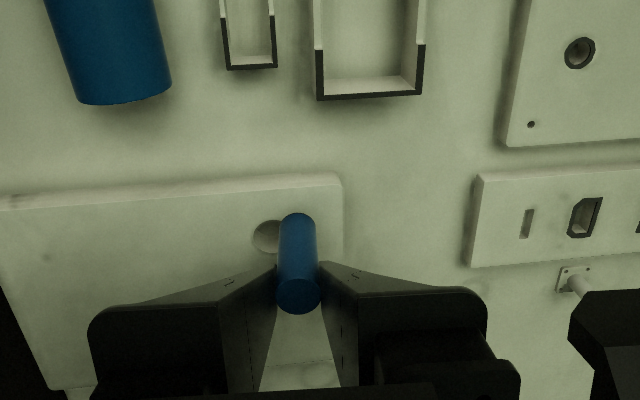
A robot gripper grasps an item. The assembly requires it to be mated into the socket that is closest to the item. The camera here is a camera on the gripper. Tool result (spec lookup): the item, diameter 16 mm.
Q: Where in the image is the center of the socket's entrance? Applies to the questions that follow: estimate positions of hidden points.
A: (273, 236)
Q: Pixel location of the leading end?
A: (297, 228)
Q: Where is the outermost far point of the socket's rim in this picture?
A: (275, 252)
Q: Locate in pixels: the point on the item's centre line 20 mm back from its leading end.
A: (297, 252)
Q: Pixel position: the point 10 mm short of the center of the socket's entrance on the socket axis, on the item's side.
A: (273, 250)
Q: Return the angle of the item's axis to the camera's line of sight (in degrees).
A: 28
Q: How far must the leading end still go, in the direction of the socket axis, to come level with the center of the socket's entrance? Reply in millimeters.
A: 1.3 mm
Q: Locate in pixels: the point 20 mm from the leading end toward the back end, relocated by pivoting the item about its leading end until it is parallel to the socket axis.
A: (301, 255)
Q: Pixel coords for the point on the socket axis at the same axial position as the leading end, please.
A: (273, 238)
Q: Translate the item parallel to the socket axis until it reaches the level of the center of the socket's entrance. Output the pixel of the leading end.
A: (297, 226)
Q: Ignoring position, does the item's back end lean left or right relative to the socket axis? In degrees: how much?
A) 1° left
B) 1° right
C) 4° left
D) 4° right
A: C
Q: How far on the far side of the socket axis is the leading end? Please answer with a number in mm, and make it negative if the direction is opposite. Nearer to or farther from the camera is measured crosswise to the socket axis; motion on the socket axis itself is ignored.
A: -3.9
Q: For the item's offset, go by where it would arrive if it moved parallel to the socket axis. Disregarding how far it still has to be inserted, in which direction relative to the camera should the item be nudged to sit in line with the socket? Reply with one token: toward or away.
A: away
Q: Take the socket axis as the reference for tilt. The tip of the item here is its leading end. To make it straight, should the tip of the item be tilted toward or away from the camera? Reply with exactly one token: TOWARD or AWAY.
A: TOWARD
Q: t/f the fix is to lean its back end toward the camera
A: false
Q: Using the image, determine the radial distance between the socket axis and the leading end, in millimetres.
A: 11.7
